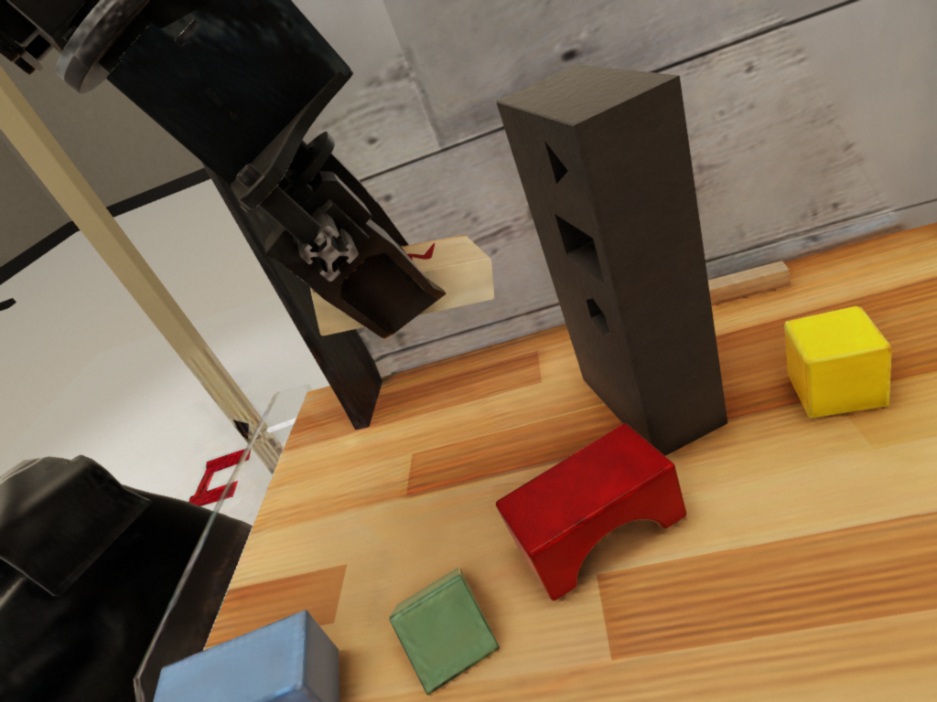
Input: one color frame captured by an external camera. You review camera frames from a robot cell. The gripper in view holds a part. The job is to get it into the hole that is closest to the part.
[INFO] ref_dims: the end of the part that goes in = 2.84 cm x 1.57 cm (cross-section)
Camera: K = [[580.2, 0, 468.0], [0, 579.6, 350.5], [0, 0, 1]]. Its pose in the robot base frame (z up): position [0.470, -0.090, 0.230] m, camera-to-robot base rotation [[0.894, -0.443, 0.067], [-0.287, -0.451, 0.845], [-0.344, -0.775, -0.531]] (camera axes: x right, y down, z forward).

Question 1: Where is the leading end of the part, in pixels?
[480, 265]
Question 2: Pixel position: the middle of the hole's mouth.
[578, 247]
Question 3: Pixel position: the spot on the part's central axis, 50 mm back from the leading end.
[342, 290]
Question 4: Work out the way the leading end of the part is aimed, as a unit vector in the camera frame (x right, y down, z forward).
[0.95, -0.21, 0.22]
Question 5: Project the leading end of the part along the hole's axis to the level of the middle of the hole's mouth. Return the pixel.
[567, 223]
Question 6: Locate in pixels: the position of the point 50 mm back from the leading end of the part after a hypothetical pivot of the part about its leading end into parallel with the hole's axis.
[355, 326]
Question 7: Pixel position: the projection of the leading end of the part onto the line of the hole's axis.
[492, 289]
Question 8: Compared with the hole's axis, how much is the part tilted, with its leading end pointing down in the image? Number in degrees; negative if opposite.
15
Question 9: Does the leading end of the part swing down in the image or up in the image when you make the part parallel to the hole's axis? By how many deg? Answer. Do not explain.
up, 15°
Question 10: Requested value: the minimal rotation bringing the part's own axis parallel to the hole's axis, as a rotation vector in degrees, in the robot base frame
[0, -17, 0]
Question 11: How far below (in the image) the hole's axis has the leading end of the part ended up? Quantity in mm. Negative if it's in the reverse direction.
-10
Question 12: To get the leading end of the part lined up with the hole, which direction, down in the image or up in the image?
down
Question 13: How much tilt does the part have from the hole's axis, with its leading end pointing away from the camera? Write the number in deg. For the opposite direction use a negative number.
8
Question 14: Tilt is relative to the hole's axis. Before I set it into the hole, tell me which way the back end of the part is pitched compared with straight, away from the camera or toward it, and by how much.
Toward the camera by 8°
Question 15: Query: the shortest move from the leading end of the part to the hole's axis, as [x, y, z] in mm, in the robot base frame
[0.0, -4.9, -8.4]
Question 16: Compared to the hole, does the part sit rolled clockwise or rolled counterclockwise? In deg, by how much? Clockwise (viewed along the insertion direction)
counterclockwise, 1°
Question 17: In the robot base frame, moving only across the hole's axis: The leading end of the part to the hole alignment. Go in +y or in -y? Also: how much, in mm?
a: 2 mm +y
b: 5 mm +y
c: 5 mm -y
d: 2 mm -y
c
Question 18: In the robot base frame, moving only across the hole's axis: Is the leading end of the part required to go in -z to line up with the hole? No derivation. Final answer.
yes
